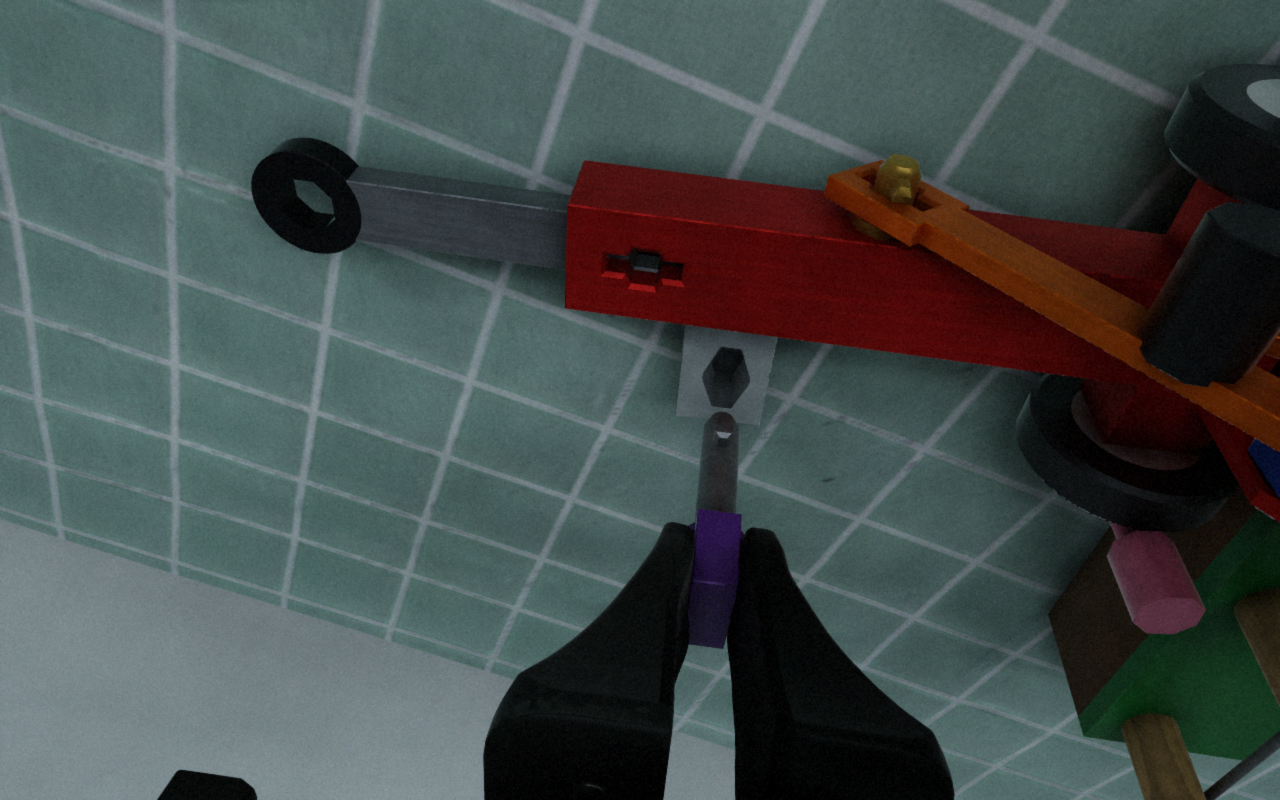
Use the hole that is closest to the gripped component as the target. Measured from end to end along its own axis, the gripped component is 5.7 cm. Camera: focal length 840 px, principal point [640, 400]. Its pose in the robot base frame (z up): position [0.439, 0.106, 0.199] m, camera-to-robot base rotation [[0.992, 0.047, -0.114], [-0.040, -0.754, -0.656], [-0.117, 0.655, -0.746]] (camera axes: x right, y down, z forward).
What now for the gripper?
Tilt the gripped component's rear end 3 degrees towards the camera, pivoting on its leading end. Shift the gripped component 2.1 mm away from the camera. Then push it straight in.

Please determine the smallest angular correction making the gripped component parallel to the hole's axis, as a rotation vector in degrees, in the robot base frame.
[-3, 0, 0]

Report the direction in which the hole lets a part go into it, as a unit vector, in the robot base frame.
[0.00, 0.00, -1.00]

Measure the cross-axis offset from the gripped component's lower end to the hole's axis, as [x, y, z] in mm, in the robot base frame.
[0.3, -2.1, 0.0]

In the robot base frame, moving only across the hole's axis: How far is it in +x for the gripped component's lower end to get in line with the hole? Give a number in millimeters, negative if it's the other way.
0.3

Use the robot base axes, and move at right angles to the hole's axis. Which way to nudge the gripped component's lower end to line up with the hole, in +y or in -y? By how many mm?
2.1 mm -y

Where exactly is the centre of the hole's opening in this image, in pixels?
[726, 378]

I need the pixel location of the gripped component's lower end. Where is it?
[722, 415]

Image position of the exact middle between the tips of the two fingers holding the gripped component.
[711, 565]

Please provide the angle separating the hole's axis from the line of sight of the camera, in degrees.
40

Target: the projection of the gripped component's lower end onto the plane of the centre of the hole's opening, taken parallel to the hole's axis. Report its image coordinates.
[725, 372]
